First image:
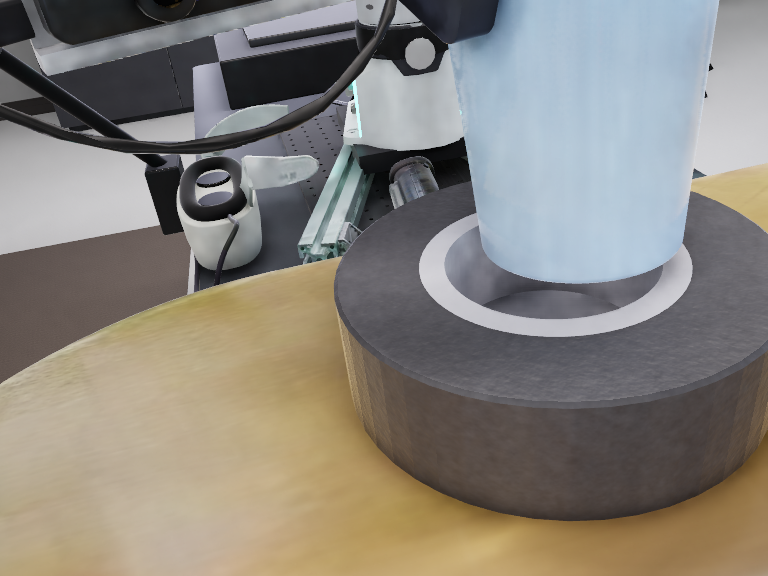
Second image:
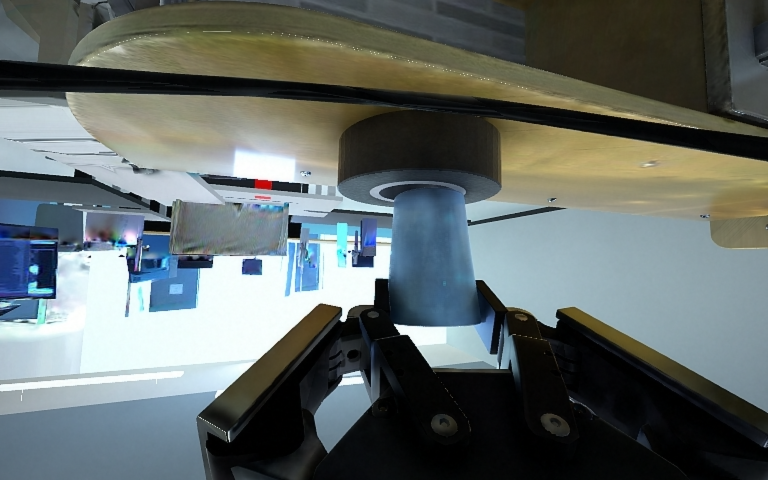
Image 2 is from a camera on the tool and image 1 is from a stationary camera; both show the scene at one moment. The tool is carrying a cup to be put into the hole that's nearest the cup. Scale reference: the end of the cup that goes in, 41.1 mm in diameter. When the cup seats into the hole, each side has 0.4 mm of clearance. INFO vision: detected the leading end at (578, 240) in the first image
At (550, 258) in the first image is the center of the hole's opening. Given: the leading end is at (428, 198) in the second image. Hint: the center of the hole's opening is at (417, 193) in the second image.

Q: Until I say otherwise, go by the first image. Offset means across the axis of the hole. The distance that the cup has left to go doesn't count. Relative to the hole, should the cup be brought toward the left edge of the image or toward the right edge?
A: It should be brought toward the left edge.
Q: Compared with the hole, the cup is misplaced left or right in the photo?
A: Right
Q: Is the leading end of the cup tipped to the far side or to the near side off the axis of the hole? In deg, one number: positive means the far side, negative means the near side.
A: -4
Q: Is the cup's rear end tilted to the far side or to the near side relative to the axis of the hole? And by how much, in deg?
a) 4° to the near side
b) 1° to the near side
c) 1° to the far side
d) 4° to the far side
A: d
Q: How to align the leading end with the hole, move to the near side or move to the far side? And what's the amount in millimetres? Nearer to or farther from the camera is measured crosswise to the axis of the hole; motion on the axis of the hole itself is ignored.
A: near side, 3.7 mm
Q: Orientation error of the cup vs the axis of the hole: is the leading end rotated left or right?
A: right
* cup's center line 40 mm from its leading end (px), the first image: (576, 30)
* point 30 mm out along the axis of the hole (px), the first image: (551, 110)
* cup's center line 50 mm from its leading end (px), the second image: (431, 290)
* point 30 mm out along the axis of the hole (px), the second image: (416, 248)
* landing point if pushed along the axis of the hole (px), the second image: (428, 194)
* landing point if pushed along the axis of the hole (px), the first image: (578, 249)
